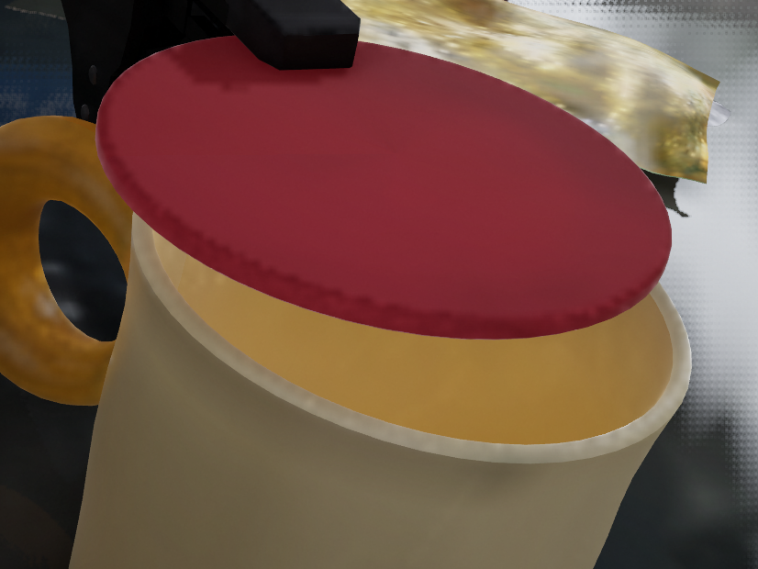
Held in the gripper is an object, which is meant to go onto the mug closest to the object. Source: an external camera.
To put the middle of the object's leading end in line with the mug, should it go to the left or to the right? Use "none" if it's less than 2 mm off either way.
right
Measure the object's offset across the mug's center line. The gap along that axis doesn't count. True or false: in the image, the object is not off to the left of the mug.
False
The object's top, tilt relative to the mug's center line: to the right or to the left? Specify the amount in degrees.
3 degrees left
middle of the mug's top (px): (424, 262)
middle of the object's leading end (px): (390, 172)
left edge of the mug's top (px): (148, 170)
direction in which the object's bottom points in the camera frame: [-0.24, 0.85, 0.46]
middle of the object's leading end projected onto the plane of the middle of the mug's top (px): (366, 246)
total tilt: 3 degrees
